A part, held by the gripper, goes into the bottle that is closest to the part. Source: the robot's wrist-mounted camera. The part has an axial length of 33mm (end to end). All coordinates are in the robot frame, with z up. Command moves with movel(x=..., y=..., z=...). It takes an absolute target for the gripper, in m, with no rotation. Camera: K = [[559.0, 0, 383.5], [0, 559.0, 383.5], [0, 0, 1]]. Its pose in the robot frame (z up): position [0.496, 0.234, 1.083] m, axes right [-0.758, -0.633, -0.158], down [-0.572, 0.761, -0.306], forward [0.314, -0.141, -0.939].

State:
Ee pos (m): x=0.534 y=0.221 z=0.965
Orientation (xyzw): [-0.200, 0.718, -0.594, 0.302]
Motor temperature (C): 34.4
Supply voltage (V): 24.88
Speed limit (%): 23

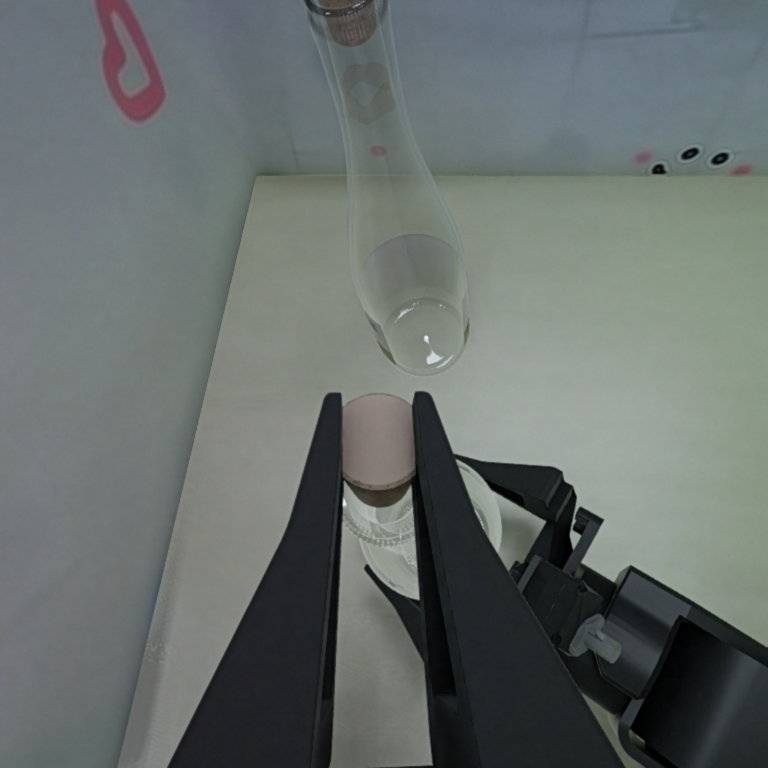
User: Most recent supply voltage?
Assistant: 24.88 V
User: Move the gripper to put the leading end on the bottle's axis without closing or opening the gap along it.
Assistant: movel(x=0.533, y=0.222, z=0.965)
